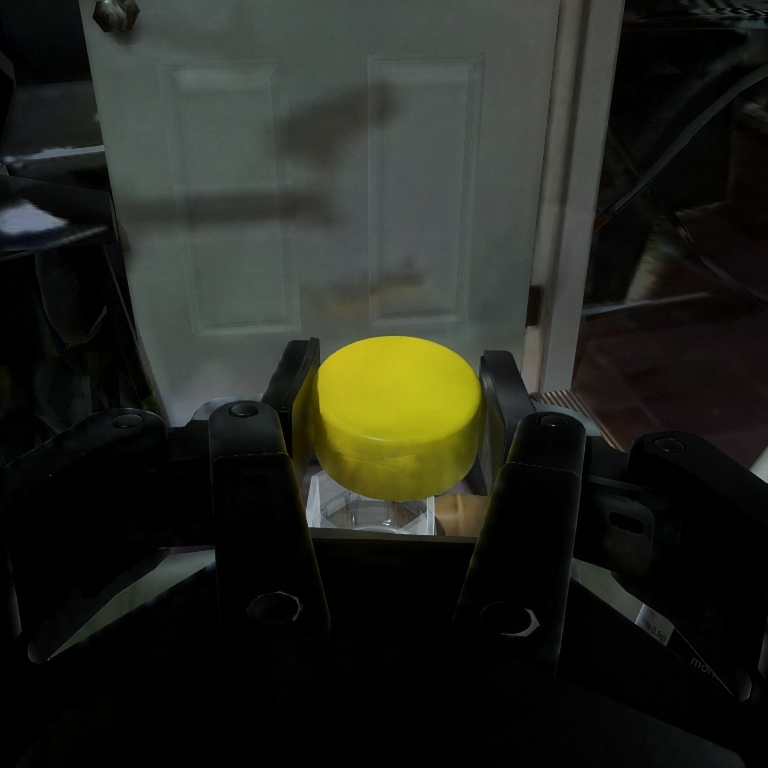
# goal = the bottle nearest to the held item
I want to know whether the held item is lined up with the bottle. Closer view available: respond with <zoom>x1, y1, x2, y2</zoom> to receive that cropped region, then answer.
<zoom>200, 320, 510, 630</zoom>
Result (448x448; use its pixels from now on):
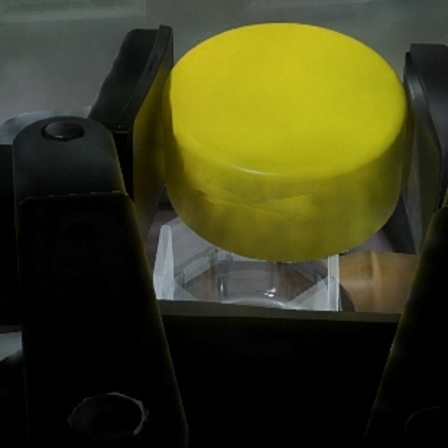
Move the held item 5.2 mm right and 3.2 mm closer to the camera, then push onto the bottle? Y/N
No. That move goes the wrong way. Swing the held item's top 6° farther from the camera, pivoting on its lower end. Shift the held item 5.2 mm left and 3.2 mm closer to the camera. Then push it straight on.
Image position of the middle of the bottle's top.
(247, 250)
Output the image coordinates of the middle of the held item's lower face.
(282, 177)
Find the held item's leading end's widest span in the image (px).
235
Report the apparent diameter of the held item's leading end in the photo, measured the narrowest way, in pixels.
160
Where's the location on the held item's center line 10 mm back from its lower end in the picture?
(284, 125)
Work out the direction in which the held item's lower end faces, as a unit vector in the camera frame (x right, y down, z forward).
[-0.01, 0.78, 0.63]
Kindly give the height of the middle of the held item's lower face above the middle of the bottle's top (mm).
11.3
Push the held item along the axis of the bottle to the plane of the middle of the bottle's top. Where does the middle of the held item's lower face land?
(282, 236)
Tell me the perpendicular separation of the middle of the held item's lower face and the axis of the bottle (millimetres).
6.1
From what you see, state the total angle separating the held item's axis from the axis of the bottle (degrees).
6
